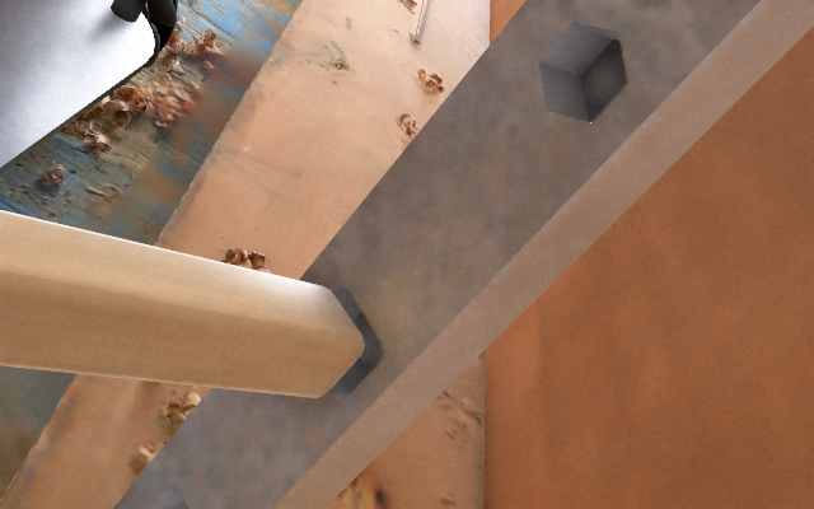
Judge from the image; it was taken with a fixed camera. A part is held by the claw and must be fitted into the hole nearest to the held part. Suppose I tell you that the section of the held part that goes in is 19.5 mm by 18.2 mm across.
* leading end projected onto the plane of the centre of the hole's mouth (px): (340, 342)
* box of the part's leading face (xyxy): [287, 287, 373, 399]
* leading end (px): (328, 343)
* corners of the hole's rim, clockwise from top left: (342, 280), (388, 353), (338, 406), (296, 334)
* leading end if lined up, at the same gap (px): (328, 344)
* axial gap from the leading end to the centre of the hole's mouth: 4 mm
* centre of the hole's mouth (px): (340, 343)
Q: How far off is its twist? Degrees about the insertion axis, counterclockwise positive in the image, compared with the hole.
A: +6
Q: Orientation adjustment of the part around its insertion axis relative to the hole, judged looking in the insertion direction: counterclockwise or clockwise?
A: clockwise
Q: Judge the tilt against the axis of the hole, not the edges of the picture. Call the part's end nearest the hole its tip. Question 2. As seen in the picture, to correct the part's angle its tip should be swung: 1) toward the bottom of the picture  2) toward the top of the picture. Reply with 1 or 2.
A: 2
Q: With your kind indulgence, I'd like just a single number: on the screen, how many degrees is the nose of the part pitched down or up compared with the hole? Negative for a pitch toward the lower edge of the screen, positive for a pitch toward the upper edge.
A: -9°
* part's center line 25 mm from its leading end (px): (247, 329)
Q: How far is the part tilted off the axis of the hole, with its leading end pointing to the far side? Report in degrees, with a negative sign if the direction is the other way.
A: 5
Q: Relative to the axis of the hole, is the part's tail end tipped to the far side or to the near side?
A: near side
